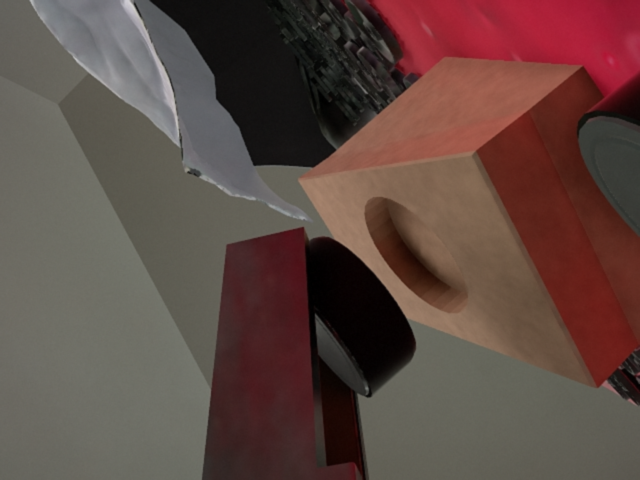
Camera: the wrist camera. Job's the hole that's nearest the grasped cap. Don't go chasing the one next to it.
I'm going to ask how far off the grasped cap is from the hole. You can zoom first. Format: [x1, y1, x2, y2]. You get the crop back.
[270, 110, 580, 420]
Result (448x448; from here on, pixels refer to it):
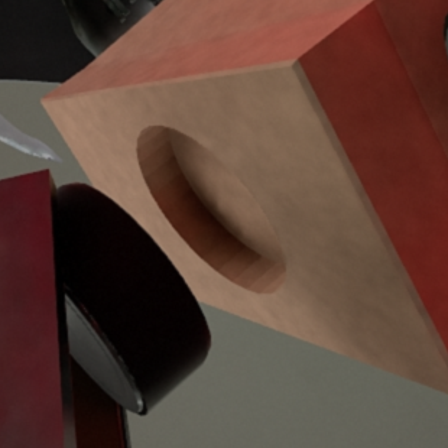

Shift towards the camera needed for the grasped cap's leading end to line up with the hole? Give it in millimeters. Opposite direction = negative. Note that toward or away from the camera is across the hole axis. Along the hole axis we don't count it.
-13.0

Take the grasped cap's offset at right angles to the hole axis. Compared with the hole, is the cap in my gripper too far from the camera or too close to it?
It's too close to the camera.
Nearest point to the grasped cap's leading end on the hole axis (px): x=119, y=281
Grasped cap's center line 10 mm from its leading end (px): x=86, y=308
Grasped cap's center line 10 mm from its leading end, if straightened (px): x=86, y=308
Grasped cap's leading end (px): x=135, y=268
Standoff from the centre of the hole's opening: 20.6 mm
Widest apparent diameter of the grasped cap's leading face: 224 px
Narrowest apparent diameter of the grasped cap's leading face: 60 px
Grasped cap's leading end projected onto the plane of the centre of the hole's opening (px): x=229, y=191
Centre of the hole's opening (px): x=205, y=211
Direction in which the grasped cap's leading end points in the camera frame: [0.77, -0.58, 0.27]
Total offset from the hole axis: 13.0 mm
